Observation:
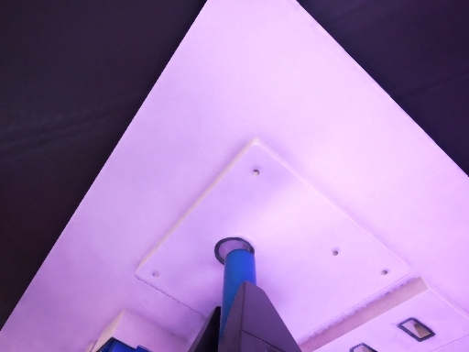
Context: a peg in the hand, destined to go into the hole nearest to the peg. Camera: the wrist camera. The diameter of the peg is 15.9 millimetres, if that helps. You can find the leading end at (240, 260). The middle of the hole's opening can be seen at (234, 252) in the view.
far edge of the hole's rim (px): (233, 264)
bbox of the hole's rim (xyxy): [218, 240, 250, 264]
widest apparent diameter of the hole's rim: 32 px
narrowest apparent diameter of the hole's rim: 24 px
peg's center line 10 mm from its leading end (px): (240, 274)
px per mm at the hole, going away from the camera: 1.4
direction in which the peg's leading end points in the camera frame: [0.02, -0.40, 0.91]
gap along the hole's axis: 5.4 mm
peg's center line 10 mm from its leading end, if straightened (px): (238, 275)
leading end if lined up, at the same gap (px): (233, 260)
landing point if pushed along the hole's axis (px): (240, 253)
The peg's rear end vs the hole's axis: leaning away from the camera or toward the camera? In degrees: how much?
4° toward
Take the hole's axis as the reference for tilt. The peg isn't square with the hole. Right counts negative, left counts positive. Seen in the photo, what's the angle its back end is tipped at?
-4°
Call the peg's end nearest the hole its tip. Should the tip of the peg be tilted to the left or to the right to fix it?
The tip should be tilted to the right.
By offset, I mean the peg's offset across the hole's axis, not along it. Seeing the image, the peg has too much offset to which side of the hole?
The right
